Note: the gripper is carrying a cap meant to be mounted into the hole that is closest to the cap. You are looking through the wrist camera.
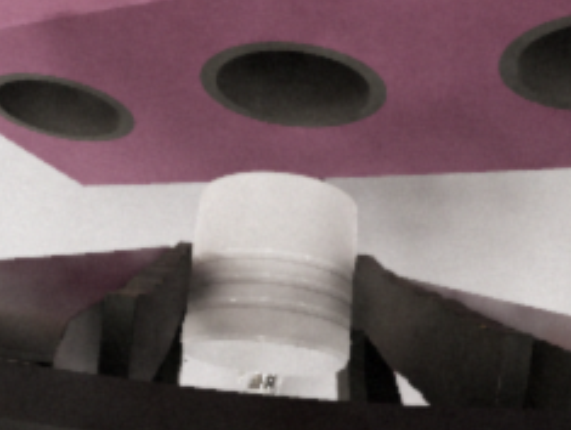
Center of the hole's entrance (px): (293, 89)
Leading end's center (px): (278, 205)
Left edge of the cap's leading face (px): (201, 197)
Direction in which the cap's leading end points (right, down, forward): [0.08, -0.88, 0.46]
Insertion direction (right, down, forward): [0.10, -0.92, 0.38]
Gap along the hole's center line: 20 mm
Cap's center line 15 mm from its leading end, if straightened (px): (268, 297)
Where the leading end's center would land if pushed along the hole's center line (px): (291, 90)
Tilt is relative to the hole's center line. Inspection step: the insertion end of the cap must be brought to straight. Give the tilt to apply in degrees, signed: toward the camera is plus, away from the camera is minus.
5°
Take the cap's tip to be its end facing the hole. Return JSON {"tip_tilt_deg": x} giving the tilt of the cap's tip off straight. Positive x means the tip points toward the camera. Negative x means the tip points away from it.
{"tip_tilt_deg": -5}
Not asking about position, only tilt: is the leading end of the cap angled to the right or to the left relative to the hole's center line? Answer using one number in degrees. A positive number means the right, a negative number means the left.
-1
